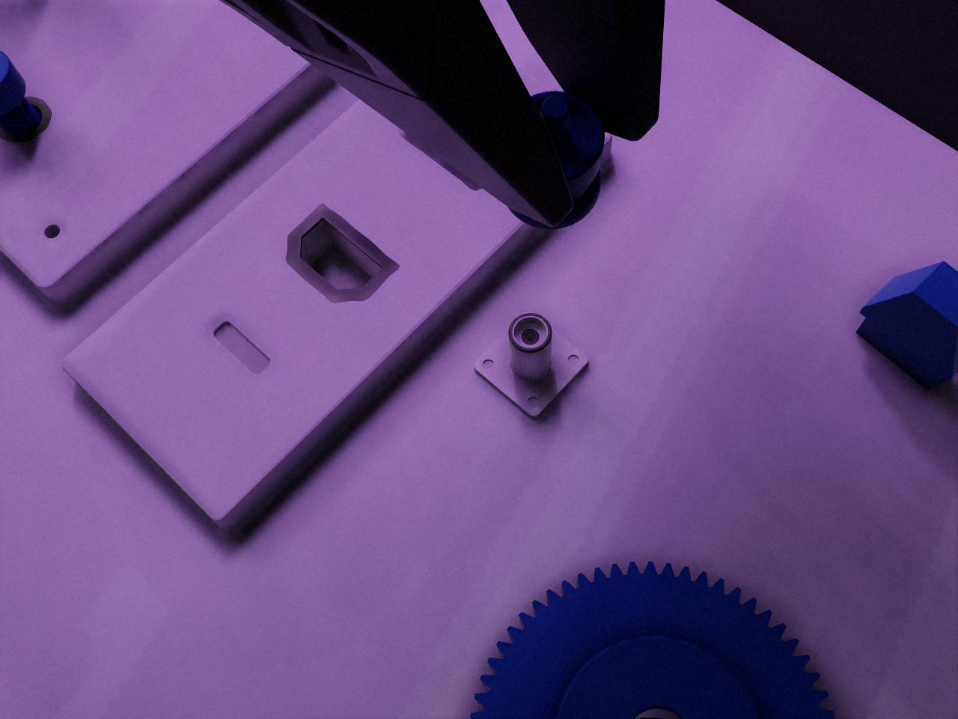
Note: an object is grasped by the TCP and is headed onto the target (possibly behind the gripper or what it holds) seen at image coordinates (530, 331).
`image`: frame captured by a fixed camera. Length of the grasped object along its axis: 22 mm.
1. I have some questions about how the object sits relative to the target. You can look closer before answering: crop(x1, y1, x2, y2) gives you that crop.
crop(350, 0, 740, 390)
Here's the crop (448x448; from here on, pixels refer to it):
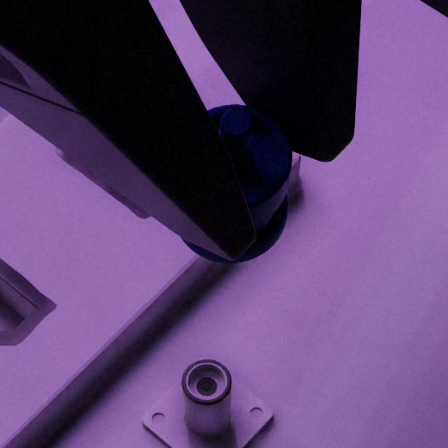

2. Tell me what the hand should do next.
Swing the object's rear end 7° to the far side, pivoting on its lower end. Move the object 3.6 mm left and 0.6 mm to the near side. Then slide it straight on.
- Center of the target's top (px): (206, 380)
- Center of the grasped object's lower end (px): (230, 213)
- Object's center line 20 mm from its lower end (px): (235, 132)
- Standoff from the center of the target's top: 49.9 mm
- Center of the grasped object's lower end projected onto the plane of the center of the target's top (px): (227, 377)
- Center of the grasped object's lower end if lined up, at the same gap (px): (202, 217)
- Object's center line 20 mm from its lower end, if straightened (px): (231, 114)
